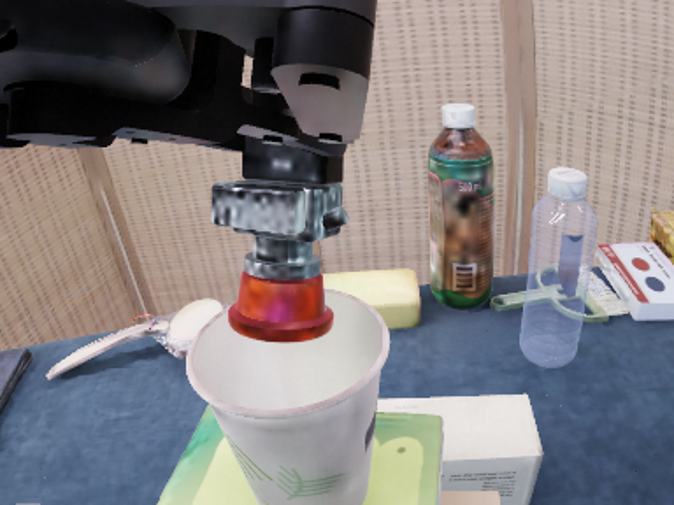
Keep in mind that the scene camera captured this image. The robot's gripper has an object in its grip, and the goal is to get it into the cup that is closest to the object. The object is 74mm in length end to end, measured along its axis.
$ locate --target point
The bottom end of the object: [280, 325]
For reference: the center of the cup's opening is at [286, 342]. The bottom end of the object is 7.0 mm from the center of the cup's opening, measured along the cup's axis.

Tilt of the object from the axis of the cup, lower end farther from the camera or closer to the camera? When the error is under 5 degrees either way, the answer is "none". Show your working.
If it were straight, the object would be seen about 56° from end-on
It's seen about 70° from end-on
Its back end leans 70 - 56 = 14° farther from the camera, so its lower end points closer to the camera
Answer: Closer

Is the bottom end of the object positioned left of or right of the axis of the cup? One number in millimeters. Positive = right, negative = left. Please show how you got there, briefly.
Lower end at [280, 325], cup at [286, 342]
Gap along the axis ≈ 7.0 mm
Pushed straight in, it lands at [284, 341]
Its miss has a component of 1.9 px left
Scale that way ≈ 2.79 px/mm
Offset = 1.9 / 2.79 = 0.7 mm
Answer: -0.7

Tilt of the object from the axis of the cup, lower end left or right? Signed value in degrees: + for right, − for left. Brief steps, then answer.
Lower end at [280, 325]
50 mm back along its center line: [284, 182]
If it were straight, that would be at [251, 193]
The difference has a component of 36.0 px right
At about 3.19 px/mm, that's 36.0 / 3.19 = 11.3 mm
Its back end leans asin(11.3 / 50) = 13° that way, so its lower end points left
Answer: -13

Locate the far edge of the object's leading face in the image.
[274, 309]

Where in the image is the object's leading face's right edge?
[332, 326]
